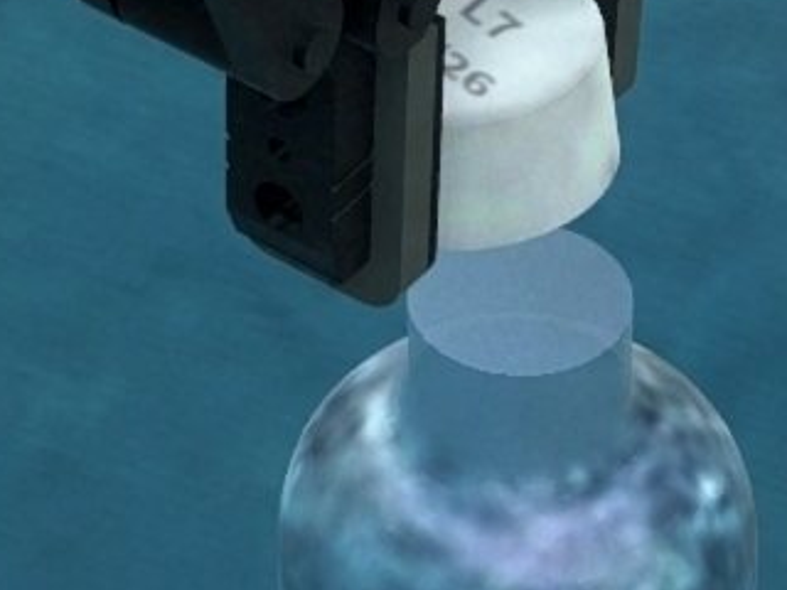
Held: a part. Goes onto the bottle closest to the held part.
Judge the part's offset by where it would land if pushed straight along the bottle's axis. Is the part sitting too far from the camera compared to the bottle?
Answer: No
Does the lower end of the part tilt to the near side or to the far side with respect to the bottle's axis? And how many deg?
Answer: Near side, 5°
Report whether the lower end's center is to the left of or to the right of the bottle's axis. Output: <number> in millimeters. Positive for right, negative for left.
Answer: -5.6
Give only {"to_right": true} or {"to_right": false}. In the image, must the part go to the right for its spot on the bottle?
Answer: {"to_right": true}
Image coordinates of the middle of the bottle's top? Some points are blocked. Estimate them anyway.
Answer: (519, 297)
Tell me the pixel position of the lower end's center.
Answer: (472, 163)
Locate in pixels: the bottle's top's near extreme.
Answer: (517, 376)
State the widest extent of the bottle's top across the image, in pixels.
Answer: 227 px
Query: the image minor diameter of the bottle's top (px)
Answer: 152 px
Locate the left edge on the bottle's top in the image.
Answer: (405, 295)
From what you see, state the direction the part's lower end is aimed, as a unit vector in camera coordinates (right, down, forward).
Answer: [0.10, 0.78, 0.62]
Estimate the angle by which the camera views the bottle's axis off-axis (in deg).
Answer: 47°
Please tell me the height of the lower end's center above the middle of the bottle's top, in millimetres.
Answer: 32.3 mm
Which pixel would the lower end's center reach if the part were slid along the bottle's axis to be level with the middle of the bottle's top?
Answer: (468, 378)
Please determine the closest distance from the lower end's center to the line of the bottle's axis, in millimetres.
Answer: 14.7 mm
